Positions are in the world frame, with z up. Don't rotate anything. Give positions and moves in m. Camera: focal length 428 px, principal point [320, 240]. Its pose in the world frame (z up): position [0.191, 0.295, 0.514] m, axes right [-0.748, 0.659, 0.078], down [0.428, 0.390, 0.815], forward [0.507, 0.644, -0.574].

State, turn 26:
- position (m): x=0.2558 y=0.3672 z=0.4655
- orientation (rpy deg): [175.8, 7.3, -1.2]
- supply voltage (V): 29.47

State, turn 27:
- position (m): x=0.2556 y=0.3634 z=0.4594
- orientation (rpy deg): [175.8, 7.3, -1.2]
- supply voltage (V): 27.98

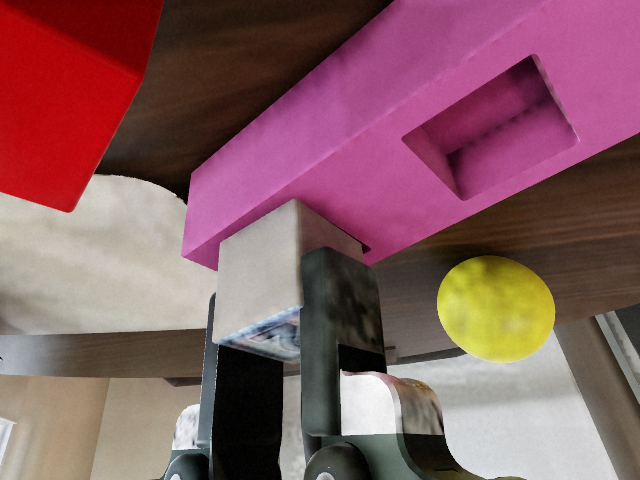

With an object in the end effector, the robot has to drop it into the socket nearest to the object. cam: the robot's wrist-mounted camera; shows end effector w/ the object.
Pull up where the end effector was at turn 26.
x=0.2558 y=0.3672 z=0.4655
